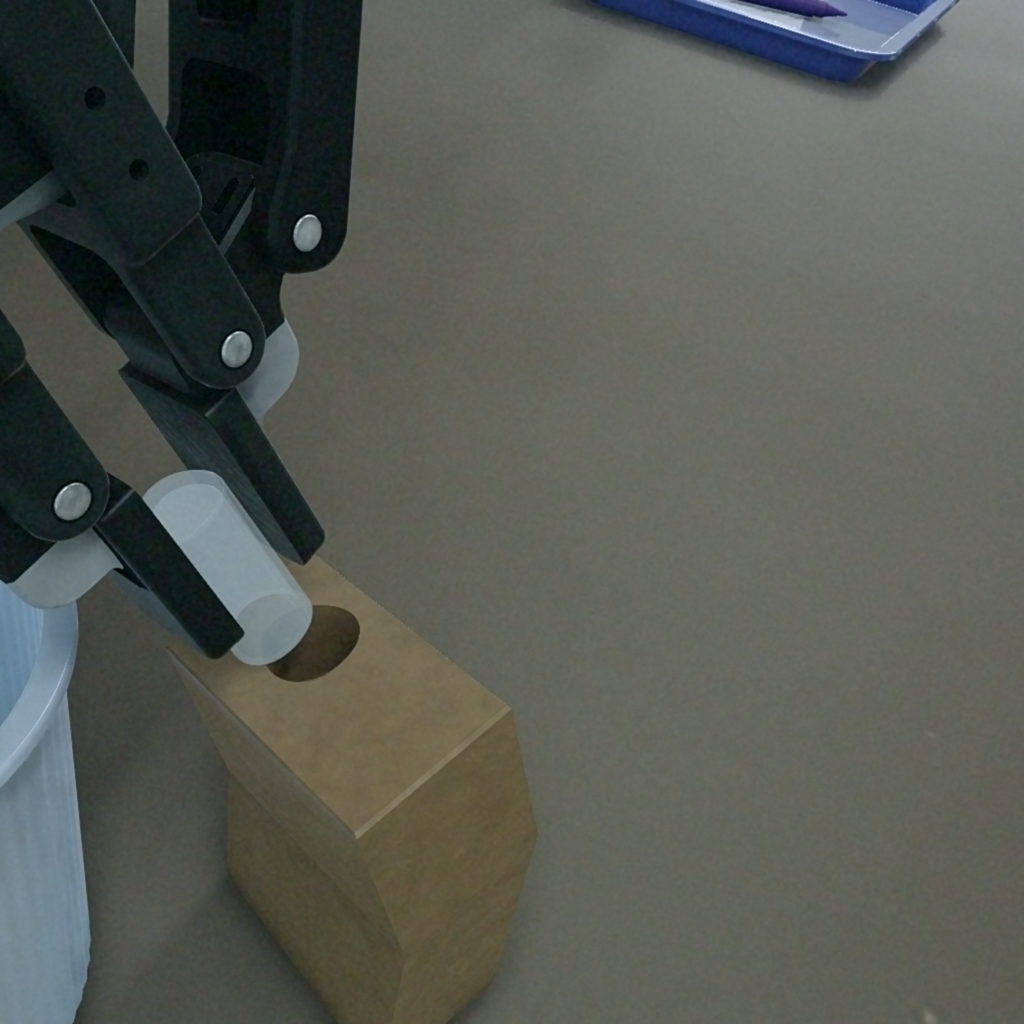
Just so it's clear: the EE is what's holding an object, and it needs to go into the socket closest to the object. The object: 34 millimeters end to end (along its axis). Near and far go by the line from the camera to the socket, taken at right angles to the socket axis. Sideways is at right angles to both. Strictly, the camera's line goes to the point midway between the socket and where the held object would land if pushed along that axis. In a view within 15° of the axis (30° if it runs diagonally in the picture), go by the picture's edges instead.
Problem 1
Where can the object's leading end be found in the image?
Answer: [269, 624]

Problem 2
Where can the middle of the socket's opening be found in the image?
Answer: [309, 640]

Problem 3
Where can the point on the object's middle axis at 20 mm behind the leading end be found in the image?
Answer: [219, 558]

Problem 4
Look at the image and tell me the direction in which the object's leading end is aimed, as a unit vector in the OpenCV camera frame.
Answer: [0.24, 0.61, 0.76]

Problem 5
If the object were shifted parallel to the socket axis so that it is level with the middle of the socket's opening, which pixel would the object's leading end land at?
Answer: [274, 638]

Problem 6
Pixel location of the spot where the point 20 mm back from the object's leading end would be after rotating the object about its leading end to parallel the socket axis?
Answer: [235, 543]

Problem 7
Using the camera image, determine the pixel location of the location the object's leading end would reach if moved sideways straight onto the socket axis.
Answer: [304, 627]

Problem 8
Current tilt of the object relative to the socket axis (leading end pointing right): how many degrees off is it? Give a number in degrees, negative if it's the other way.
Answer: 9

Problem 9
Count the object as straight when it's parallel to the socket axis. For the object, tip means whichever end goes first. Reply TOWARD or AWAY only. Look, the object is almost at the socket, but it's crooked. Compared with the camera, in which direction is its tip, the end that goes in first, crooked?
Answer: AWAY

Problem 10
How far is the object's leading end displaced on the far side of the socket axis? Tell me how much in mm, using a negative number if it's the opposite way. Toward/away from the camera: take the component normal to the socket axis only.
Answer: 3.8
